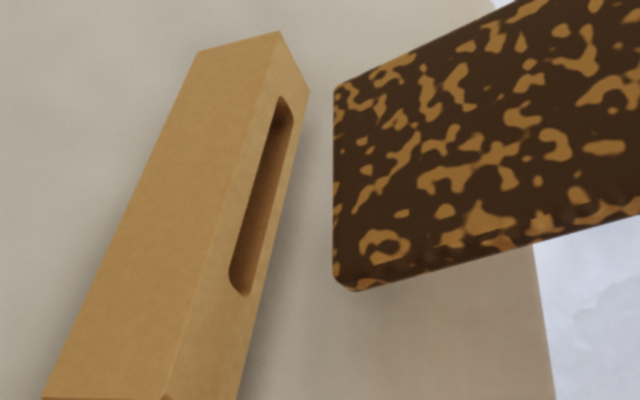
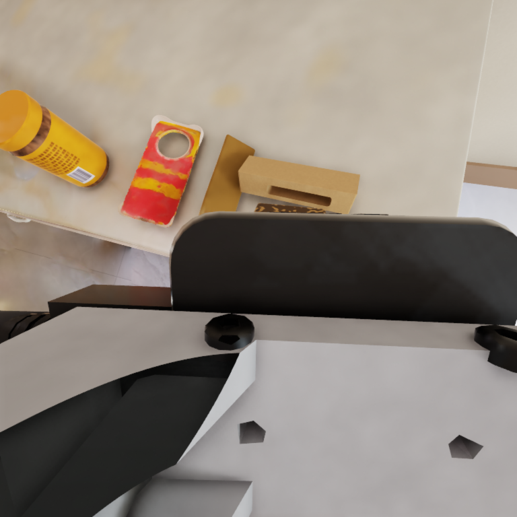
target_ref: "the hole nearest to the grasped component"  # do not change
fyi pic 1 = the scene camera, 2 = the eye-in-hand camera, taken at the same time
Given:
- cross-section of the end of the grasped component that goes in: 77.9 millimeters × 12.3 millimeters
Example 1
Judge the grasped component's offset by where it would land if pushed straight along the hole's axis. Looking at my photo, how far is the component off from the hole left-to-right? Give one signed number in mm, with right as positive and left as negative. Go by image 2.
-1.7 mm
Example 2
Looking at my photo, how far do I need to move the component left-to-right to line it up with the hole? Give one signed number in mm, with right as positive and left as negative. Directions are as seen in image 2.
+1.7 mm
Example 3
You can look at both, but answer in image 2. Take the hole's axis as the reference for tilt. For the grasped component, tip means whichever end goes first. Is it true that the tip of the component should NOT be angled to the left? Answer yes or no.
yes
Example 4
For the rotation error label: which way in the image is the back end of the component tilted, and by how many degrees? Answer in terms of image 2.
Right, 4°
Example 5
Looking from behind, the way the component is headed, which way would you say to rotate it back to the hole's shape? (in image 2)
Clockwise.
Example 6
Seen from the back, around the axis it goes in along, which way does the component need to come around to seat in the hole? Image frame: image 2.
Clockwise
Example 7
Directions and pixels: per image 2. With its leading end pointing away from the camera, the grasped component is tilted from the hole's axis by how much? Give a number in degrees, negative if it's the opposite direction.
12
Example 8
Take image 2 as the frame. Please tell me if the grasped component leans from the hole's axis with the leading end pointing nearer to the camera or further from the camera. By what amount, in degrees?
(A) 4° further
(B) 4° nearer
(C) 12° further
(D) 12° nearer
C
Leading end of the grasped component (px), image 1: (338, 179)
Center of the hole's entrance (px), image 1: (265, 186)
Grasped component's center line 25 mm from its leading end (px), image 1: (411, 150)
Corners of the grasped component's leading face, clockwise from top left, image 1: (330, 86), (346, 105), (348, 295), (327, 279)
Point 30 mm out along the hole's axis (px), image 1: (350, 173)
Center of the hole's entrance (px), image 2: (297, 195)
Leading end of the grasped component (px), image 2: (290, 209)
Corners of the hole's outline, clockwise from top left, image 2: (266, 184), (332, 197), (329, 207), (266, 193)
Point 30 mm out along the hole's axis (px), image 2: (291, 211)
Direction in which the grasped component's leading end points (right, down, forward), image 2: [0.24, -0.68, 0.69]
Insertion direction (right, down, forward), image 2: [0.34, -0.78, 0.53]
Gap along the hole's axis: 26.3 mm
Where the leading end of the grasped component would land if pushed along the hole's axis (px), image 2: (296, 195)
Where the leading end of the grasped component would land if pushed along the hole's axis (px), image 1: (264, 189)
